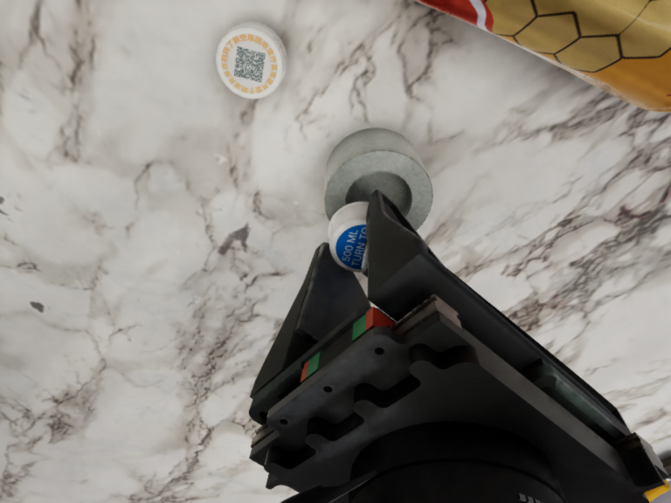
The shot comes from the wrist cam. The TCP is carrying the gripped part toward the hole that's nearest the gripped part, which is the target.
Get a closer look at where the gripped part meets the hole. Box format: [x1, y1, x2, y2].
[280, 130, 440, 290]
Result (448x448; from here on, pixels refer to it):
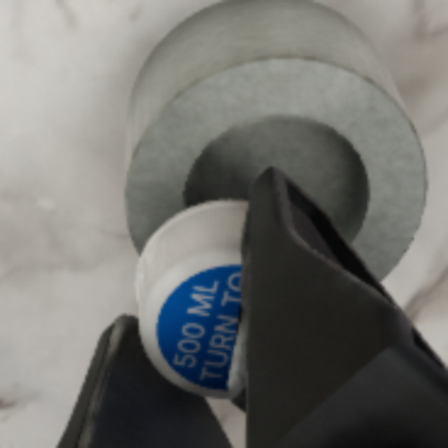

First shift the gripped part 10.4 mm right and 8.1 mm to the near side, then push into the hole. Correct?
Yes. It's already straight, so go ahead.

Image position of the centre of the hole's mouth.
(275, 202)

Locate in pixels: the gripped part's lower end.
(226, 279)

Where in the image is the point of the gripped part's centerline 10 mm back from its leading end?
(230, 312)

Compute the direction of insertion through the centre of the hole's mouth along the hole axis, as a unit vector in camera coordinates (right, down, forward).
[-0.01, -0.57, 0.82]

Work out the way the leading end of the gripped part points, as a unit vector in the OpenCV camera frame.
[-0.01, -0.58, 0.81]

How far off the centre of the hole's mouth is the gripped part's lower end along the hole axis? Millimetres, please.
9.3 mm

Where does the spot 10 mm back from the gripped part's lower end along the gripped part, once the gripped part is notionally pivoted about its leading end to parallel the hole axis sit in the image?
(230, 311)

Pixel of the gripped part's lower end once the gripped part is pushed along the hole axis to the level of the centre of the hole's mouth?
(223, 251)
